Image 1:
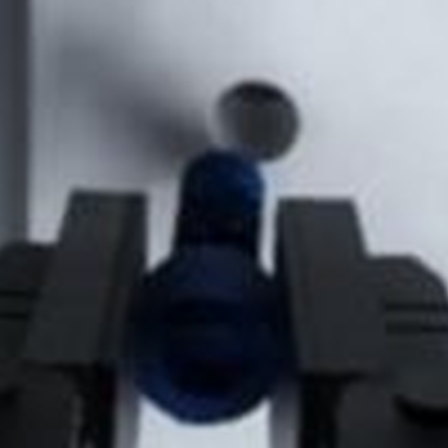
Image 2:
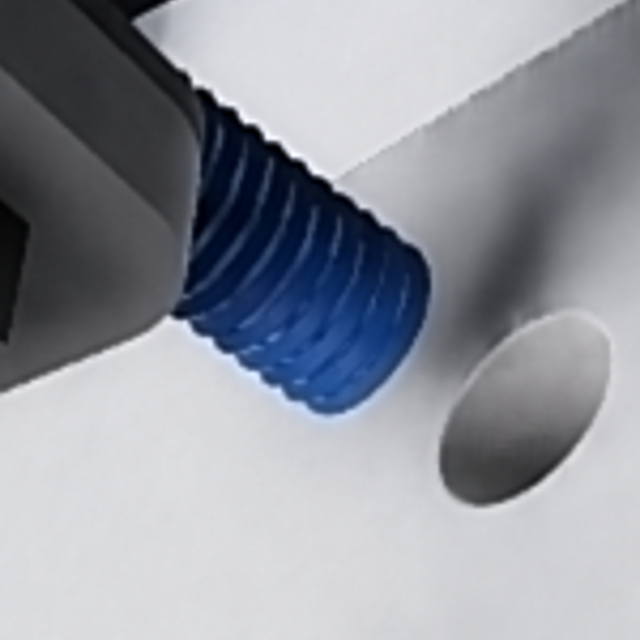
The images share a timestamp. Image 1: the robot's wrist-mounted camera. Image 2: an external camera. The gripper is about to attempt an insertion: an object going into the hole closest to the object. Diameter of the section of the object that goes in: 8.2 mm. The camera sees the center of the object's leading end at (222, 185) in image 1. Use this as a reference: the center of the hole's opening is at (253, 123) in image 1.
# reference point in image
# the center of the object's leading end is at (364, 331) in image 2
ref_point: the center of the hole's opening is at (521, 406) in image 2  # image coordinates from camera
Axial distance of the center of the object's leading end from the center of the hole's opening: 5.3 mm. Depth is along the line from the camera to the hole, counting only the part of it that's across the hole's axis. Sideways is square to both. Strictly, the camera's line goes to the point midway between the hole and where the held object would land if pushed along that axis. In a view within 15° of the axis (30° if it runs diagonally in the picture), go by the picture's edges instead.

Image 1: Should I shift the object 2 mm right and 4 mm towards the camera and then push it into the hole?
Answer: Yes. It's already straight, so go ahead.
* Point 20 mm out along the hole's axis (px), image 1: (243, 227)
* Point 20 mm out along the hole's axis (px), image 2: (164, 123)
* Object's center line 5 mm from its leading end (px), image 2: (277, 268)
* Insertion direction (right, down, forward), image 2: [0.72, 0.55, 0.43]
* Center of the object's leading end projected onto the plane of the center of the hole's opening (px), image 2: (449, 397)
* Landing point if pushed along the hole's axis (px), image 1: (225, 159)
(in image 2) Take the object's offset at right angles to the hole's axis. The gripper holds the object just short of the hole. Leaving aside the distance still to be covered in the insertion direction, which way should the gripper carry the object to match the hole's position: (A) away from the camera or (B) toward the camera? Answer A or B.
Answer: B
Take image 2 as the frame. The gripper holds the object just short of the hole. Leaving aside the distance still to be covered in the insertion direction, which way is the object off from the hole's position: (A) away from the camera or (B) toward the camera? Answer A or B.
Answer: A
